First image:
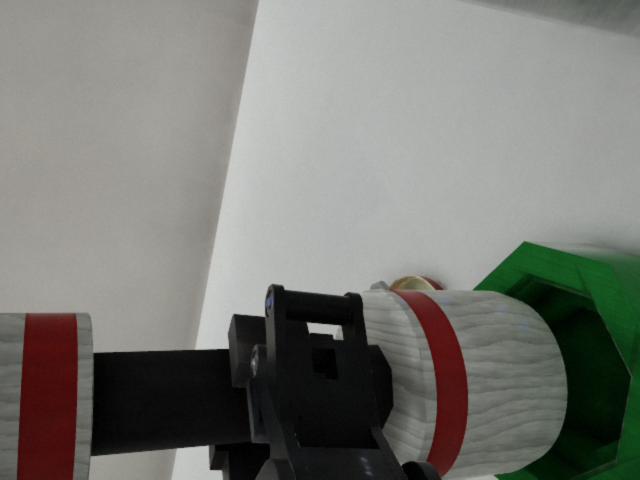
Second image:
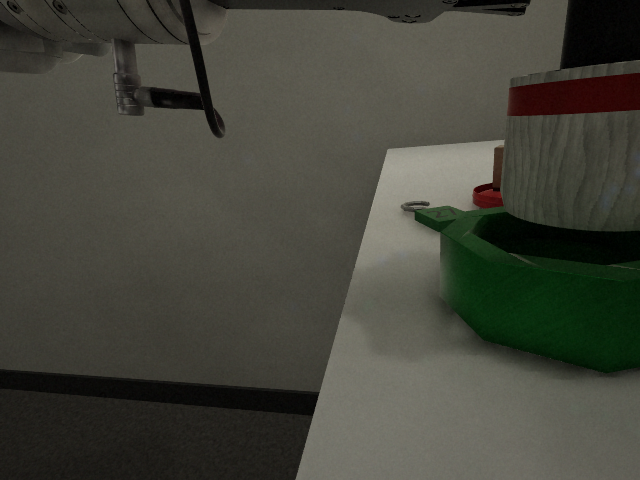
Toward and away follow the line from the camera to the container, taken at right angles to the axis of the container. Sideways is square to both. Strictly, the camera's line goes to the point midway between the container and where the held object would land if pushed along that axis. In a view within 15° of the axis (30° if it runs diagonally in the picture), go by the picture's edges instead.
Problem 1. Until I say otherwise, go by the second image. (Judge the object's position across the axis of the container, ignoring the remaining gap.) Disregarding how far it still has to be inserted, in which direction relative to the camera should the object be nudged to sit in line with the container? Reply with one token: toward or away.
toward
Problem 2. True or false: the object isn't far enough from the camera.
False
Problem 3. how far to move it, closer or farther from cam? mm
closer, 7.5 mm
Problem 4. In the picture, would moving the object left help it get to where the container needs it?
Yes
